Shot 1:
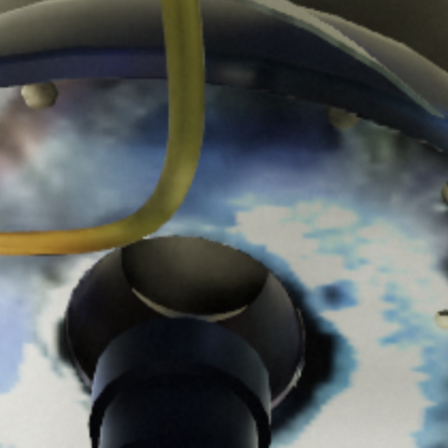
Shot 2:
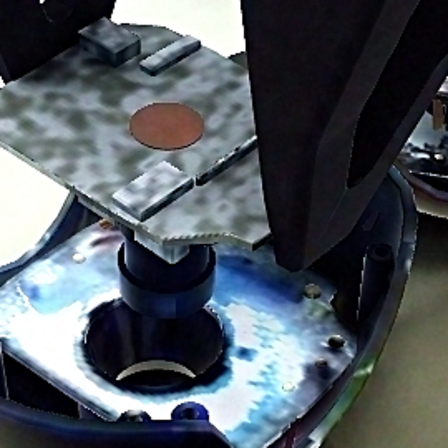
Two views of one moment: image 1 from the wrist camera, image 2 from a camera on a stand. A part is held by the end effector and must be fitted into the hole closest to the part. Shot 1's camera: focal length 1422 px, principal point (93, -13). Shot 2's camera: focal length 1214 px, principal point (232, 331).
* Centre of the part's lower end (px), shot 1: (181, 383)
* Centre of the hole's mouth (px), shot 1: (183, 339)
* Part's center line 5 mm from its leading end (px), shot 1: (179, 421)
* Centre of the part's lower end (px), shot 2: (166, 285)
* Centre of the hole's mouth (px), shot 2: (154, 335)
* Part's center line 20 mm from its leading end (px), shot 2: (166, 194)
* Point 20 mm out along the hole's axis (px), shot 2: (152, 245)
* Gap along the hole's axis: 10.1 mm
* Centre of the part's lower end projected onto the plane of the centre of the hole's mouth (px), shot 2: (167, 329)
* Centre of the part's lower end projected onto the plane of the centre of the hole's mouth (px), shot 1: (190, 318)
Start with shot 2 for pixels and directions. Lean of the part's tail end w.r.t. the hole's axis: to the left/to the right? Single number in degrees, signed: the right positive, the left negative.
1
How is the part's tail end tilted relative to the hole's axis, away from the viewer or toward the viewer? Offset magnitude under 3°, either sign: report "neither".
Toward
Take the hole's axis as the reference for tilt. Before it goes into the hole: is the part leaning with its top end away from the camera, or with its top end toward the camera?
toward
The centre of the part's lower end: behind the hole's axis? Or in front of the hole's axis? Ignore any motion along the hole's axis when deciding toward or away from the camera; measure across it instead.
Behind
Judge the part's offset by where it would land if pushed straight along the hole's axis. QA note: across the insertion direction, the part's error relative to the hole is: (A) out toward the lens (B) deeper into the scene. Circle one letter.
B
